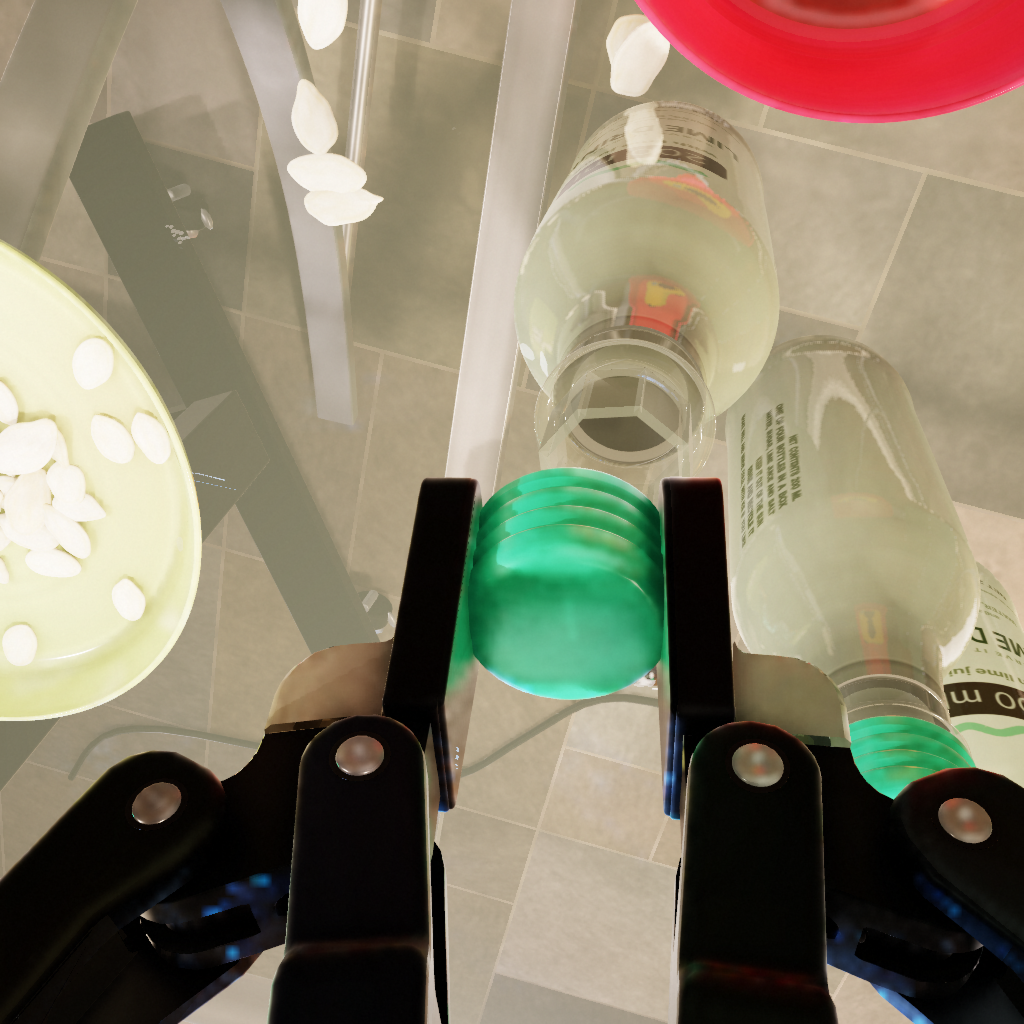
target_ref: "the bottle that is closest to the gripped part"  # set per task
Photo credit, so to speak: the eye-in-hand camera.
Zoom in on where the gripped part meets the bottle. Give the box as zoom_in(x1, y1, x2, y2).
zoom_in(370, 360, 790, 780)
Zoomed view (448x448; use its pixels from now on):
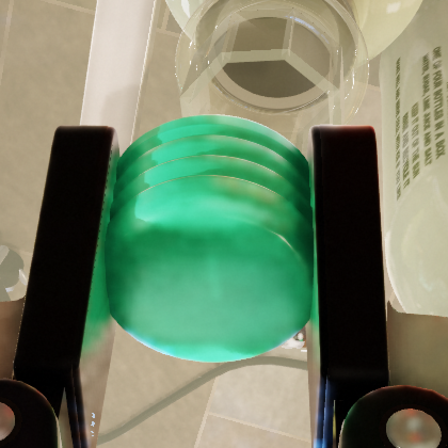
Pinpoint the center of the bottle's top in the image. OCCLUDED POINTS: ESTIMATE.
(261, 123)
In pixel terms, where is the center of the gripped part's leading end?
(213, 195)
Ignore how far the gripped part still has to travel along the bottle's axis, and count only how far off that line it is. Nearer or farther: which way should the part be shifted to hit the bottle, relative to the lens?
Nearer
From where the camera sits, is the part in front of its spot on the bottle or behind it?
behind
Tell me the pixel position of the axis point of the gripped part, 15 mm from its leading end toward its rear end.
(209, 279)
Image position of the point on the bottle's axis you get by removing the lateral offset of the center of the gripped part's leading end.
(259, 133)
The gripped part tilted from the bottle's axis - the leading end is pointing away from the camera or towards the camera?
towards
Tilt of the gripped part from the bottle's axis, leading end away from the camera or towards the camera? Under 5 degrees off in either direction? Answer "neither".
towards
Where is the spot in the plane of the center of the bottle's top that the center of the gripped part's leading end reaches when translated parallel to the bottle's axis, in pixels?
(215, 184)
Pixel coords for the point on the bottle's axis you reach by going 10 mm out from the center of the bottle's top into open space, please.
(254, 162)
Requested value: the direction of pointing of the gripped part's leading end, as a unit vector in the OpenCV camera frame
[0.07, -0.61, 0.79]
